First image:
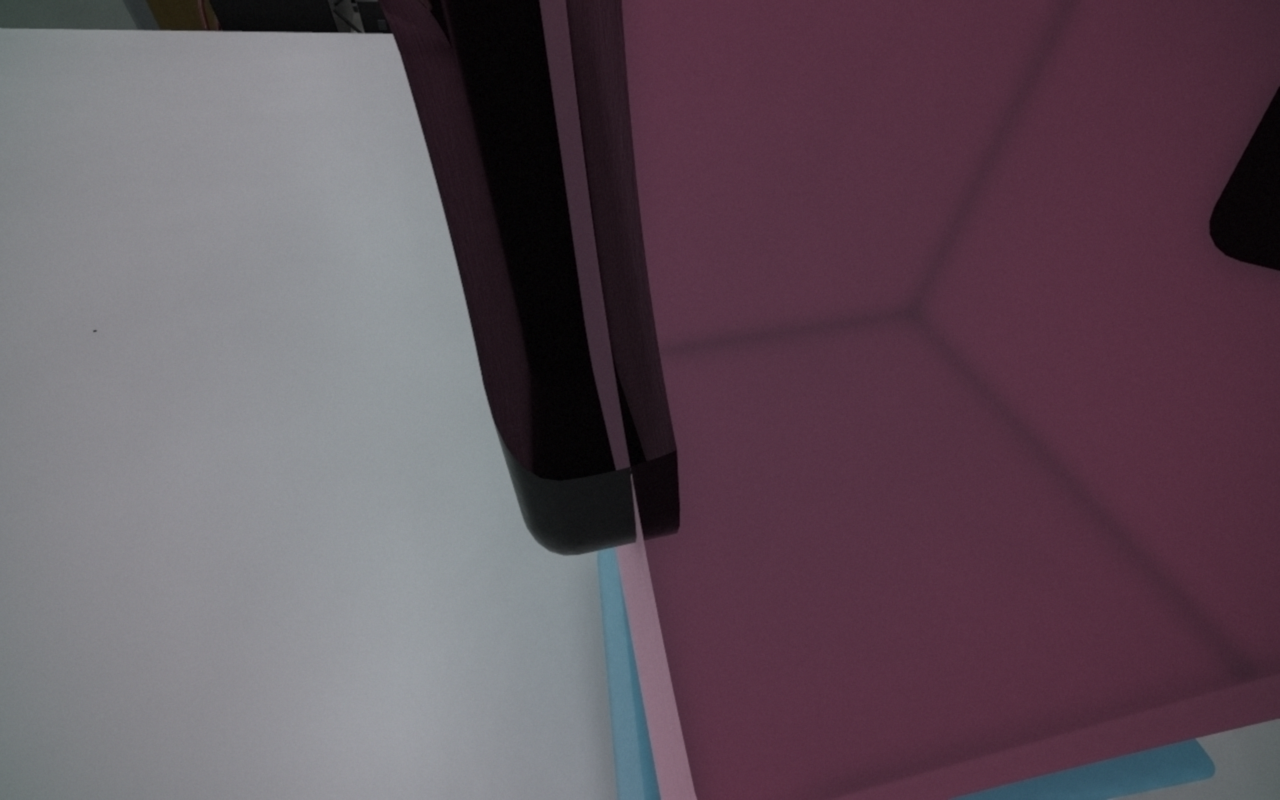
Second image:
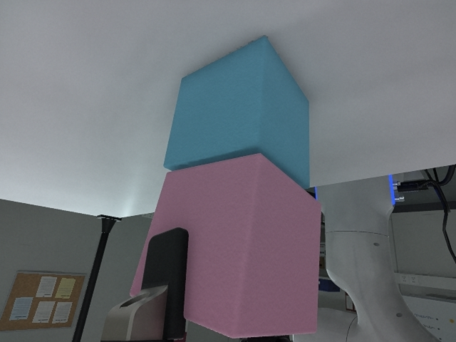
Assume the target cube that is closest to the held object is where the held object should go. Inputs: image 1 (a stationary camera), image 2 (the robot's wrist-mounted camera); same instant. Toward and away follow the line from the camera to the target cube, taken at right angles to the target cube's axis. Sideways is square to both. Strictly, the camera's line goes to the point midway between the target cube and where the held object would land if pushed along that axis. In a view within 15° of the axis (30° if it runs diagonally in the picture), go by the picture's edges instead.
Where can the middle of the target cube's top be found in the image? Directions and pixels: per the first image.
(838, 536)
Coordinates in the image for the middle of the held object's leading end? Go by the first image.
(834, 482)
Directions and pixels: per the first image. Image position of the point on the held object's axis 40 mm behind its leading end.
(989, 185)
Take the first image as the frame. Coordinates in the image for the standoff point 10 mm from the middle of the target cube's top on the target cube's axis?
(867, 495)
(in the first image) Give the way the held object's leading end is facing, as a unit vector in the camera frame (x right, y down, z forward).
[0.02, 0.67, 0.75]
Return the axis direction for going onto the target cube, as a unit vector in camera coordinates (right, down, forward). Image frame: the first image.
[-0.07, 0.70, 0.71]
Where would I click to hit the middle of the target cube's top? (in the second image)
(238, 178)
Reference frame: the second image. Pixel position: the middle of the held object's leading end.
(244, 187)
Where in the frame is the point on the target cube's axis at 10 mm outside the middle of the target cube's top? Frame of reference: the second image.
(236, 195)
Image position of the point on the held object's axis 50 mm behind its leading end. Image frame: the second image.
(227, 288)
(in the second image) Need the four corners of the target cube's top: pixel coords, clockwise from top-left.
(161, 167), (257, 146), (311, 189), (227, 196)
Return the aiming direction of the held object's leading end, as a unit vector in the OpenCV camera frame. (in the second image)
[0.18, -0.90, 0.39]
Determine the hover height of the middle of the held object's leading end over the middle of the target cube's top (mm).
5.7 mm
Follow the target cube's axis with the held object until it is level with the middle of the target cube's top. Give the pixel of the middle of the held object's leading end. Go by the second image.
(245, 177)
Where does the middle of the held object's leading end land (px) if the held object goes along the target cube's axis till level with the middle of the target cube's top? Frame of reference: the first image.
(820, 505)
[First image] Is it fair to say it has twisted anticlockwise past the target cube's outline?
Yes
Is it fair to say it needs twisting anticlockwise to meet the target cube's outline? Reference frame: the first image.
No
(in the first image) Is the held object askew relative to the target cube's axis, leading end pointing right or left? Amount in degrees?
right, 2.0°
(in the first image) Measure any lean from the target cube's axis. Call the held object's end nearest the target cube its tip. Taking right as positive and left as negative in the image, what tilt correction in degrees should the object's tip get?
-2.0°
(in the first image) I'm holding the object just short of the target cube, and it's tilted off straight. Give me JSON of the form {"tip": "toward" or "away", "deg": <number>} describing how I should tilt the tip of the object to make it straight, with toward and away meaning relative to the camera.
{"tip": "toward", "deg": 5.1}
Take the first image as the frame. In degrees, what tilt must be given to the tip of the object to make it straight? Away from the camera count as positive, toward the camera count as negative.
-5.1°
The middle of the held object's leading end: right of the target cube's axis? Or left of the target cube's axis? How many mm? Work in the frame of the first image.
left, 4.0 mm
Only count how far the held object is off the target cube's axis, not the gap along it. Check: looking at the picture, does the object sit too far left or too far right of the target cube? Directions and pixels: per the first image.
Too far left
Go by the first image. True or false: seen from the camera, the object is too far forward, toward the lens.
False
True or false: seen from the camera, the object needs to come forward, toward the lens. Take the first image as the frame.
True
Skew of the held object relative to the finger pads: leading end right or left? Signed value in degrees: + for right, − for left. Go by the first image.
-0.6
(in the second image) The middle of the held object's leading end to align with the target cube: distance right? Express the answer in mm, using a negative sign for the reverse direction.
-3.7
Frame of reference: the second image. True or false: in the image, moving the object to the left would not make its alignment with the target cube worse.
True
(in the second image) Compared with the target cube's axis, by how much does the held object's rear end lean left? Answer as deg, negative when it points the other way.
4.5
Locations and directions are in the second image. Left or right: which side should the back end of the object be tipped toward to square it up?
Right
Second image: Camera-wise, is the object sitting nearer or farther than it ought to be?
nearer
